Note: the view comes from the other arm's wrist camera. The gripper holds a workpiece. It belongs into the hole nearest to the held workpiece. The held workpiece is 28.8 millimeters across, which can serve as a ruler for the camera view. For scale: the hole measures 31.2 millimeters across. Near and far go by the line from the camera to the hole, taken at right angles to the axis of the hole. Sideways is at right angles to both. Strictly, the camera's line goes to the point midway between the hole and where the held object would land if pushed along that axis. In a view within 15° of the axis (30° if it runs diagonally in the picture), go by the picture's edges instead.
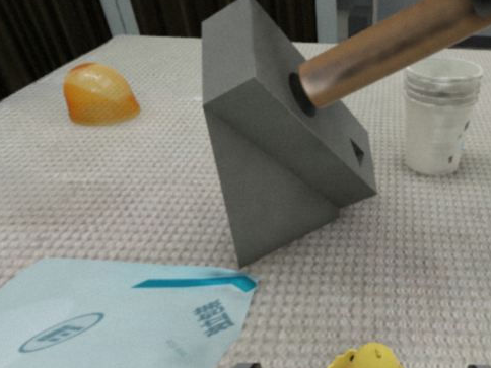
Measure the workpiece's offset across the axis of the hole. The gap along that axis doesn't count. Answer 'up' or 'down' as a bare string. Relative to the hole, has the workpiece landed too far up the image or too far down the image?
up

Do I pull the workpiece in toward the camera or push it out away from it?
Push it out away from the camera, 13 mm.
